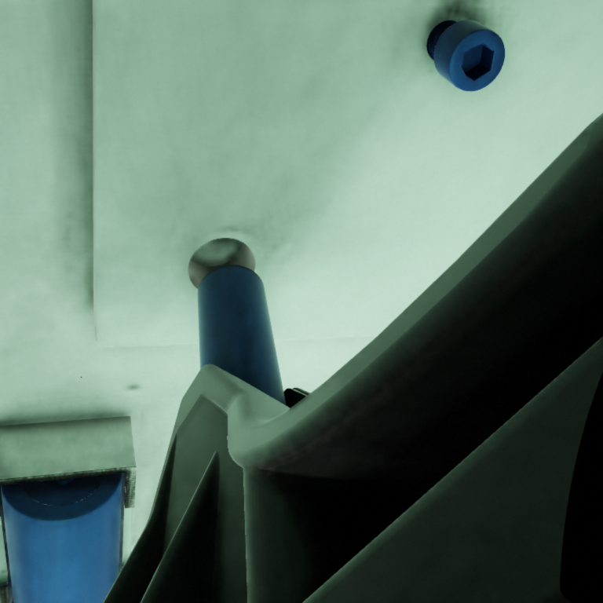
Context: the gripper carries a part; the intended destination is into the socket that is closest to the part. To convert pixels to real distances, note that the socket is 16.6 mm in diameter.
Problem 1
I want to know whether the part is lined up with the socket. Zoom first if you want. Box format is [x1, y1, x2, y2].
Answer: [150, 220, 350, 420]
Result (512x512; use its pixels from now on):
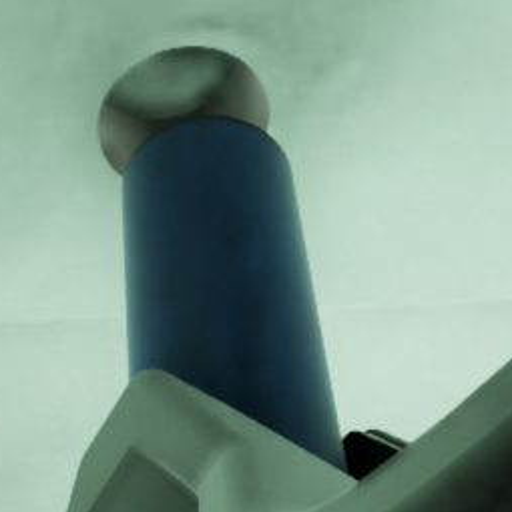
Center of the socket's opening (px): [184, 122]
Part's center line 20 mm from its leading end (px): [222, 315]
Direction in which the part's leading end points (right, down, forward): [-0.14, -0.56, 0.82]
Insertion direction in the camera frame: [-0.27, -0.58, 0.77]
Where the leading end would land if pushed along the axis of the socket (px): [188, 128]
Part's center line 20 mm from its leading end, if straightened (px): [253, 320]
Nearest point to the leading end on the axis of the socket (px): [204, 179]

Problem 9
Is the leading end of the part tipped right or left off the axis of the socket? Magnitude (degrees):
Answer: 7 deg right

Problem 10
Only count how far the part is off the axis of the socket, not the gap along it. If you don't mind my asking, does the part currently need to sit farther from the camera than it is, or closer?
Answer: closer

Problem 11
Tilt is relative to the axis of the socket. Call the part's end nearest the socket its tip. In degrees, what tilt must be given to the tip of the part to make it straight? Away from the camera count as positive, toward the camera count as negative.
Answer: -4°

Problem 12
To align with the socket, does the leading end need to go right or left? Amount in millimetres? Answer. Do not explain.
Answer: 0.1 mm left
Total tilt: 8 deg
